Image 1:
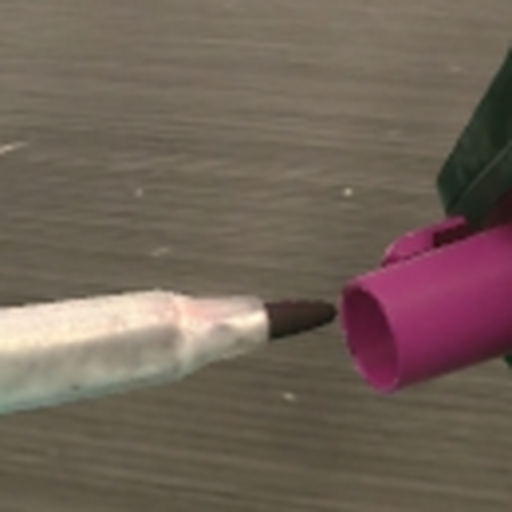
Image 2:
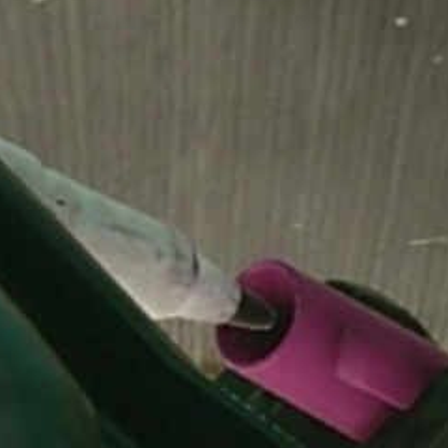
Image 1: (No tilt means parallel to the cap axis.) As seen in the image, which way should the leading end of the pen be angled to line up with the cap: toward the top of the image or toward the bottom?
top

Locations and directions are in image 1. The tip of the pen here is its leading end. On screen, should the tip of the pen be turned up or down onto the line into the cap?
up

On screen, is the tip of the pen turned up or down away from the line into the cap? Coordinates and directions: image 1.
down

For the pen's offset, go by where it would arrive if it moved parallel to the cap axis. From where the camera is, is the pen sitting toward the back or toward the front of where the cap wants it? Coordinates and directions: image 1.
back

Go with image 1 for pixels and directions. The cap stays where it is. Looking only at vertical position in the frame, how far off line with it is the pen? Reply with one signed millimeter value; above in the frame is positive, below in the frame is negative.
+3 mm

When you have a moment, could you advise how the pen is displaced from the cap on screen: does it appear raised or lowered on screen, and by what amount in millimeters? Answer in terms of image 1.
Raised, 3 mm
